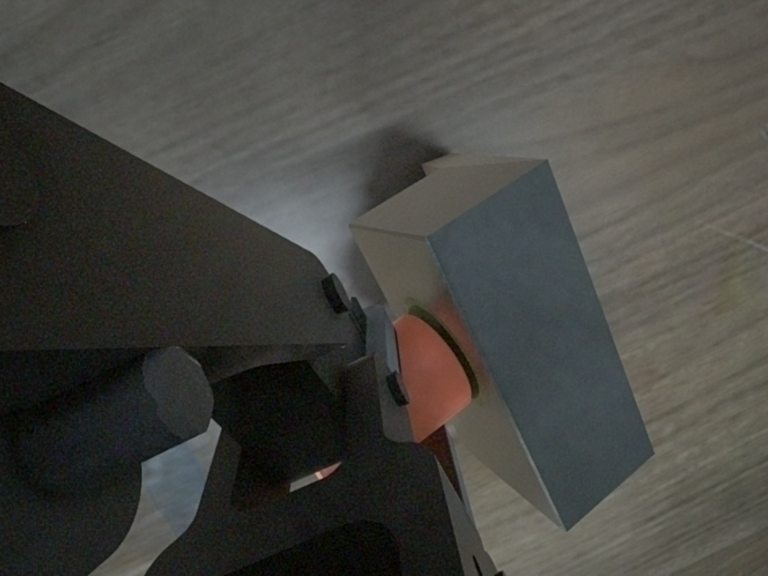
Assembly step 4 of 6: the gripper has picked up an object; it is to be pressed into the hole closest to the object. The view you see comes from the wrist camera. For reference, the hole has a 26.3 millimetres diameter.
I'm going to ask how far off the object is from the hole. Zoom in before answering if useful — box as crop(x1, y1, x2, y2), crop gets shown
crop(360, 250, 560, 450)
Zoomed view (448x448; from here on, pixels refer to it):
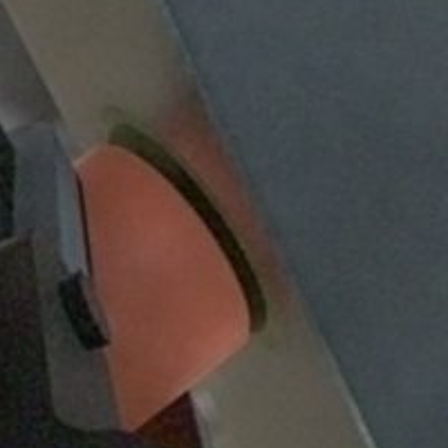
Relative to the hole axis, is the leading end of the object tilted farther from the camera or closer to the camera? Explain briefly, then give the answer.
If it were straight, the object would be seen about 75° from end-on
It's seen about 71° from end-on
Its back end leans 75 - 71 = 4° closer to the camera, so its leading end points farther from the camera
Final answer: Farther
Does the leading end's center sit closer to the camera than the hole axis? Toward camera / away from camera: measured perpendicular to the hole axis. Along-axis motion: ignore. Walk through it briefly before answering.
Leading end at x=167, y=245, hole at x=183, y=228
Gap along the axis ≈ 2.9 mm
Pushed straight in, it lands at x=189, y=229
Its miss has a component of 4.1 px closer to the camera
Scale that way ≈ 2.62 px/mm
Offset = 4.1 / 2.62 = 1.6 mm
Final answer: Yes
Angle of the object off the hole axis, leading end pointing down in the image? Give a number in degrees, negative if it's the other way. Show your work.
Leading end at x=167, y=245
10 mm back along its center line: x=92, y=301
If it were straight, that would be at x=89, y=300
The difference has a component of 1.6 px down in the image
At about 10.04 px/mm, that's 1.6 / 10.04 = 0.2 mm
Its back end leans asin(0.2 / 10) = 1° that way, so its leading end points up in the image
Final answer: -1
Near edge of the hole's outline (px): x=214, y=206
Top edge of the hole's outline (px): x=111, y=127
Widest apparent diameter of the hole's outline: 253 px
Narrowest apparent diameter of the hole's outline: 68 px
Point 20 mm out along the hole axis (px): x=29, y=338
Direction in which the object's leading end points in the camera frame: [0.79, -0.52, 0.32]
